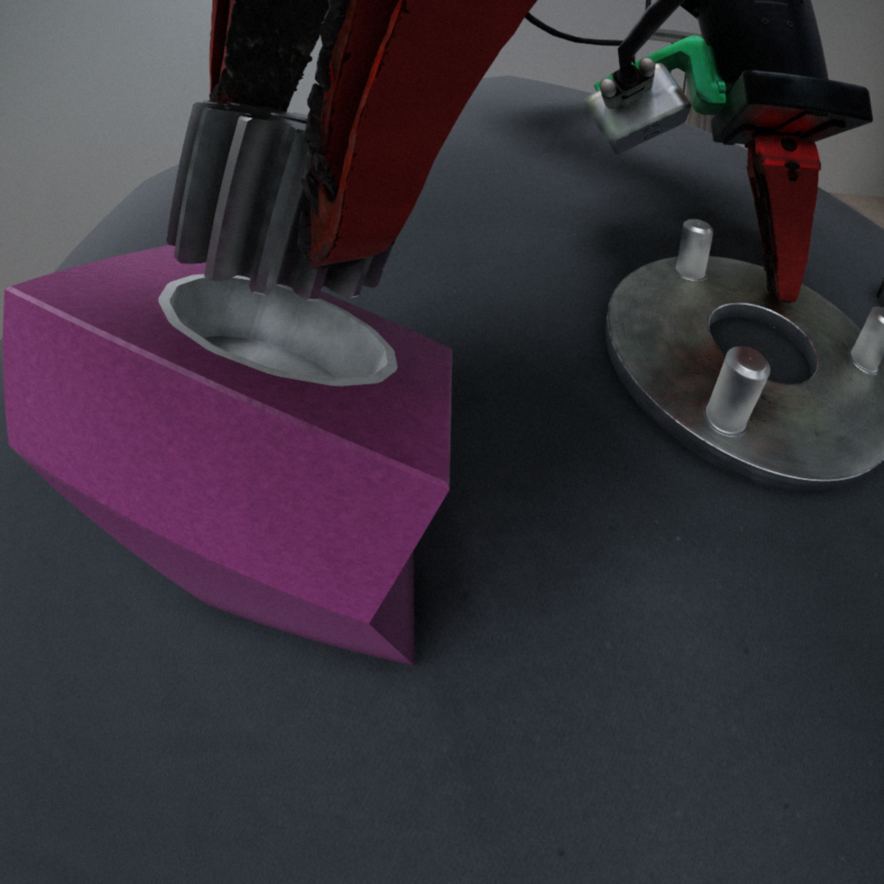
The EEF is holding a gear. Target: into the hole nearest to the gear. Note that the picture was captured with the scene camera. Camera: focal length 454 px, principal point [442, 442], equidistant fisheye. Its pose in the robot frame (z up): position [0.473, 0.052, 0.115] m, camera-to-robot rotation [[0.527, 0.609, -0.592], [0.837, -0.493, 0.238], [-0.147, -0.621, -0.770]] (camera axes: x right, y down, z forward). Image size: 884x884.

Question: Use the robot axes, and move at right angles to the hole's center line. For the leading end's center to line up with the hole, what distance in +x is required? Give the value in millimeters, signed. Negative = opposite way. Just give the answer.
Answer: 3

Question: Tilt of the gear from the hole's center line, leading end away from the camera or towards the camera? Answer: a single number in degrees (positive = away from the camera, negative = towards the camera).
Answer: 9

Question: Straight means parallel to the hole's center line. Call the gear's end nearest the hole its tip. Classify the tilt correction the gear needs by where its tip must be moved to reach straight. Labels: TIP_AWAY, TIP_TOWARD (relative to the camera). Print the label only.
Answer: TIP_TOWARD

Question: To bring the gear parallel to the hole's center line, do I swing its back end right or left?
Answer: right

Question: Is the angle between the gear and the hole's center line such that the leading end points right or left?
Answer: right

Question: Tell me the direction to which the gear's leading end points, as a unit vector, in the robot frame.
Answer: [-0.11, -0.53, -0.84]
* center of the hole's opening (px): [282, 319]
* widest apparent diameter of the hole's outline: 224 px
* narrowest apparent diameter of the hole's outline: 80 px
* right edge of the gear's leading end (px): [379, 276]
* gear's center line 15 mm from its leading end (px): [296, 176]
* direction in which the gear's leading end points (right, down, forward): [-0.38, 0.72, 0.58]
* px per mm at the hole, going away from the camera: 1.7
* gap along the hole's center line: 13 mm
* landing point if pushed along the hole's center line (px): [256, 308]
